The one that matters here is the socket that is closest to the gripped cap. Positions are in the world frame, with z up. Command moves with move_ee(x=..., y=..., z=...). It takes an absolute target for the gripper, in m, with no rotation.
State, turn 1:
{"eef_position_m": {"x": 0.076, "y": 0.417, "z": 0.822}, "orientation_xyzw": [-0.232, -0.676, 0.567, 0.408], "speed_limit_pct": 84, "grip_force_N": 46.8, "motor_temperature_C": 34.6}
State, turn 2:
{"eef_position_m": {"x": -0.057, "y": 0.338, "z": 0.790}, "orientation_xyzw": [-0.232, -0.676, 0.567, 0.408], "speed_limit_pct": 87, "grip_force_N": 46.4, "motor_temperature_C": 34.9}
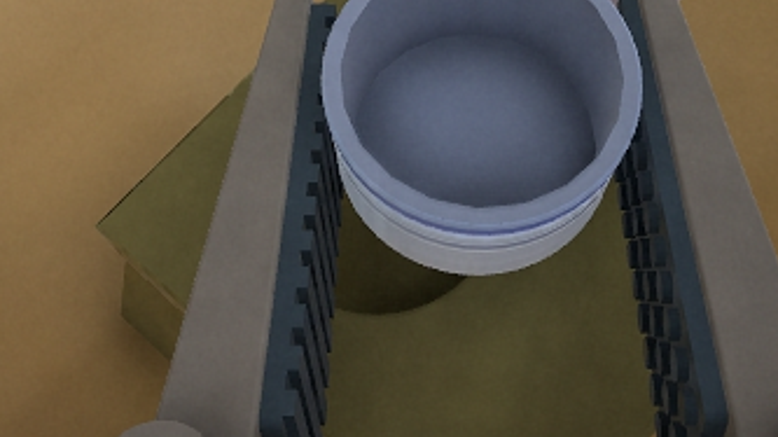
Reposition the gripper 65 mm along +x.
move_ee(x=0.008, y=0.338, z=0.790)
